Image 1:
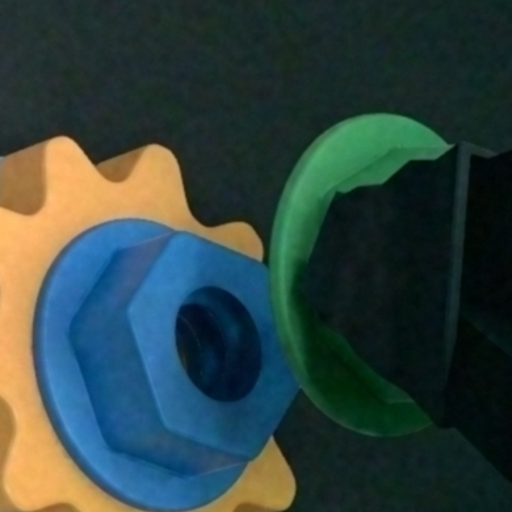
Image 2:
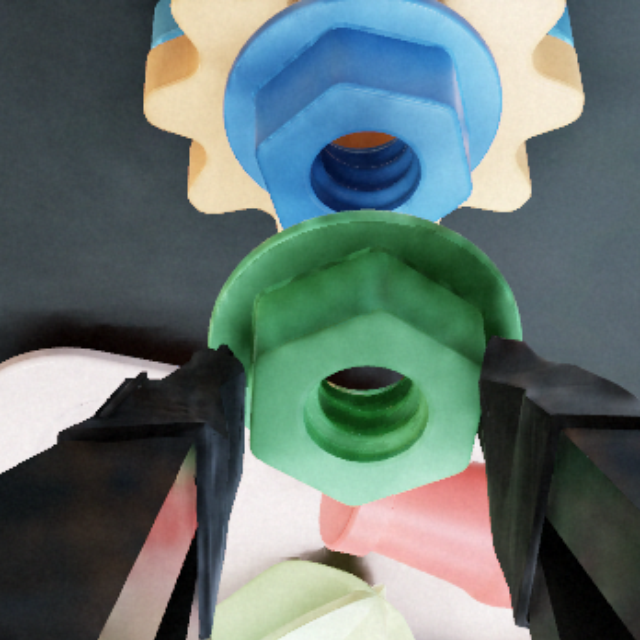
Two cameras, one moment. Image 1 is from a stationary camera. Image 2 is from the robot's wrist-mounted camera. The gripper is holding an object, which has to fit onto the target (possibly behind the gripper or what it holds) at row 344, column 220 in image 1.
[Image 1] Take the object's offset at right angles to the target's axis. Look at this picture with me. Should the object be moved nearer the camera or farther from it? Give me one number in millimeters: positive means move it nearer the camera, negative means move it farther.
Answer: +1.4 mm

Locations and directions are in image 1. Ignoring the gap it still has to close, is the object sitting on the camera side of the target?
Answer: No

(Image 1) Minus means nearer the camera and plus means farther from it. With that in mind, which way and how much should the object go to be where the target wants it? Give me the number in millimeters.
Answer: -1.4 mm

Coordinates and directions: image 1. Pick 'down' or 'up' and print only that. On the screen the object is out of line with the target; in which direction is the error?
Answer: up

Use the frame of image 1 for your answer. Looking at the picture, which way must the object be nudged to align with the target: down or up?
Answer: Down

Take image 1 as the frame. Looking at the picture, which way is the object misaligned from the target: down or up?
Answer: Up

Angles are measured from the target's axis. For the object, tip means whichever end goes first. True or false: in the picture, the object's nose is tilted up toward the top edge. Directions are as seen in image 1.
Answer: True

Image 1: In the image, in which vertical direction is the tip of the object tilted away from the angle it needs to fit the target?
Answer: Up

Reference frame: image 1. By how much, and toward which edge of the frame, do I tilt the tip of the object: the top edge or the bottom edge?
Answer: 11° toward the bottom edge
